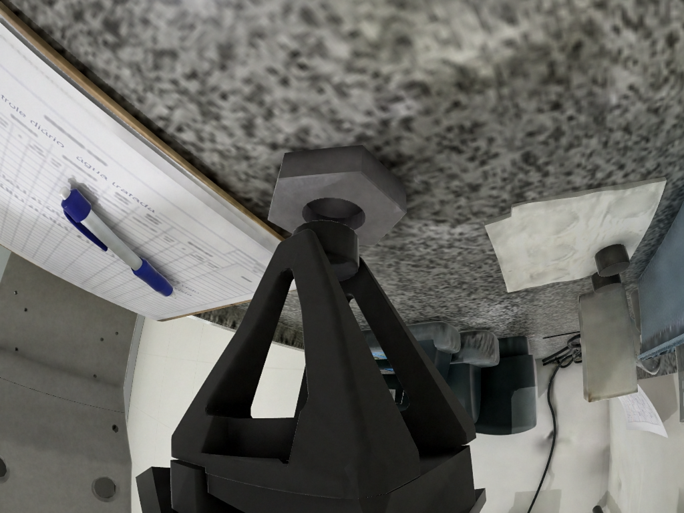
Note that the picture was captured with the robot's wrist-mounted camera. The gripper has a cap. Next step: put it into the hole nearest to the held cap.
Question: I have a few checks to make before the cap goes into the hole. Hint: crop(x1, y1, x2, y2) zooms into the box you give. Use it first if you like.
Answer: crop(250, 140, 380, 270)
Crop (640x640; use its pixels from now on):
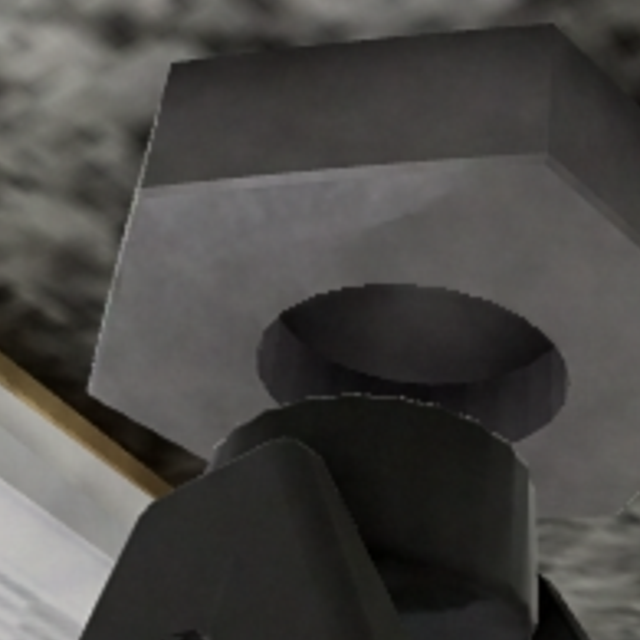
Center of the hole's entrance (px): [412, 377]
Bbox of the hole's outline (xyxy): [255, 283, 570, 456]
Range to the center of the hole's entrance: 13.1 cm
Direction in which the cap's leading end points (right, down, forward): [0.02, -0.87, 0.48]
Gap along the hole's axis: 15.2 mm
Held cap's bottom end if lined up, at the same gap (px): [397, 535]
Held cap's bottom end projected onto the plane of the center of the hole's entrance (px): [387, 319]
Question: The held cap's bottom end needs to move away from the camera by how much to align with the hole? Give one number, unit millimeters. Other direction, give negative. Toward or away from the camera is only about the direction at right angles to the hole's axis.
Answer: 8.1
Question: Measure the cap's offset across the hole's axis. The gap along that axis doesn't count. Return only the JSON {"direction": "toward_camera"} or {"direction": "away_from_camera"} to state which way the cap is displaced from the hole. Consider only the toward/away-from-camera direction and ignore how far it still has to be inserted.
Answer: {"direction": "toward_camera"}
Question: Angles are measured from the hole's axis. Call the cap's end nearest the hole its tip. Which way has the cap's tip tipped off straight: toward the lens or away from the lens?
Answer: Away from the lens, by 3°.
